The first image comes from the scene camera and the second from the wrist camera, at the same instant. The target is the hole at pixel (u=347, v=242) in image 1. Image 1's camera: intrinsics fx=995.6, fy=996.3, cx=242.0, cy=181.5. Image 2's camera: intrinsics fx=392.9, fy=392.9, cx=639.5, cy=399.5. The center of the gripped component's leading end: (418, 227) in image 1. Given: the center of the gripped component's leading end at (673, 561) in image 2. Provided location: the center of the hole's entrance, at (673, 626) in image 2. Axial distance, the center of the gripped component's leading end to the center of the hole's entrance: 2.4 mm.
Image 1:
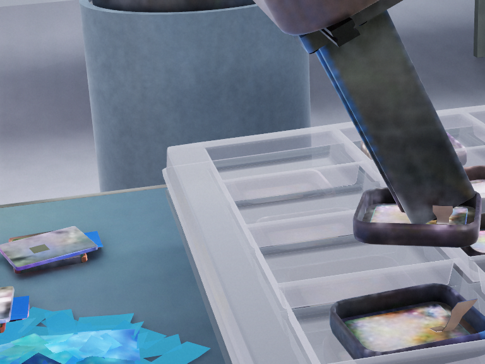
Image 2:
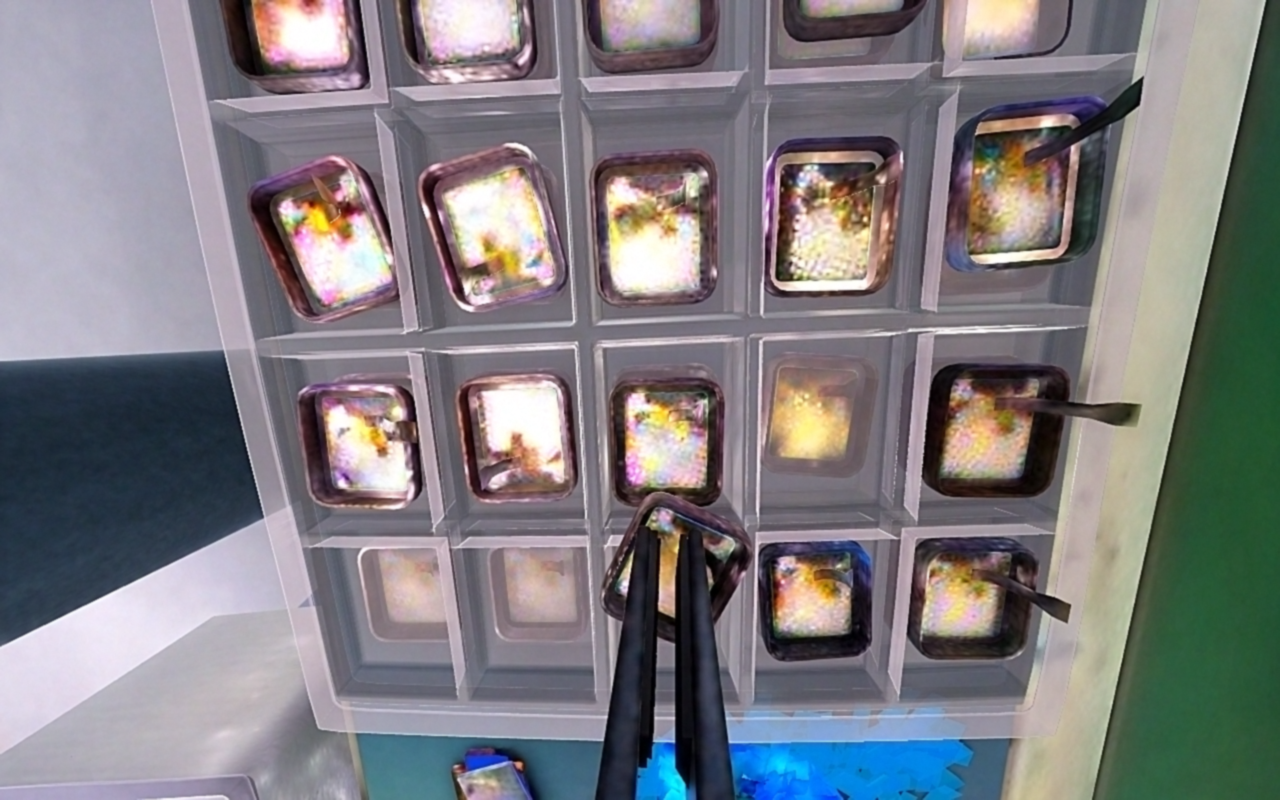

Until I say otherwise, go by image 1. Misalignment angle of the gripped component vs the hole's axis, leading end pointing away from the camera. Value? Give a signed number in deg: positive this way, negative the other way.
-1.0
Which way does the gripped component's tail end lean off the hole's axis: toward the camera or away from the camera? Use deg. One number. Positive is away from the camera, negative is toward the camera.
1.0
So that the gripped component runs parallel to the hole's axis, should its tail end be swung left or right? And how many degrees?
0.9° right
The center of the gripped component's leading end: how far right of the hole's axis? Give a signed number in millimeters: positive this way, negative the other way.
26.5
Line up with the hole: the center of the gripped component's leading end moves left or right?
Left
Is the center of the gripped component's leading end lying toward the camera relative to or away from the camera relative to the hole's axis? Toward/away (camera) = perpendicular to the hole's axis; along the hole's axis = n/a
Away
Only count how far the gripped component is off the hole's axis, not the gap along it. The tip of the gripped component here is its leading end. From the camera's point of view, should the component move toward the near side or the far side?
Toward the near side.
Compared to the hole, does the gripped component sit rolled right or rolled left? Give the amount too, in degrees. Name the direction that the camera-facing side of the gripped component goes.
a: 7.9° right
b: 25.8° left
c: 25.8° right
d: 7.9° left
b
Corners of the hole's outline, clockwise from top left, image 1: (248, 229), (408, 208), (456, 257), (277, 282)
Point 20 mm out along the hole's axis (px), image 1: (346, 193)
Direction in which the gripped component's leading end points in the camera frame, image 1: [0.07, 0.94, 0.33]
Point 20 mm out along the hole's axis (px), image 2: (676, 674)
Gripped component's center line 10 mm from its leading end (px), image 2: (674, 580)
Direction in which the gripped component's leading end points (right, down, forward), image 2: [0.06, -0.19, 0.98]
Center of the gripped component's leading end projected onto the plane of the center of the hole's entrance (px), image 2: (673, 557)
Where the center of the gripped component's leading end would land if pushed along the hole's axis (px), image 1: (418, 233)
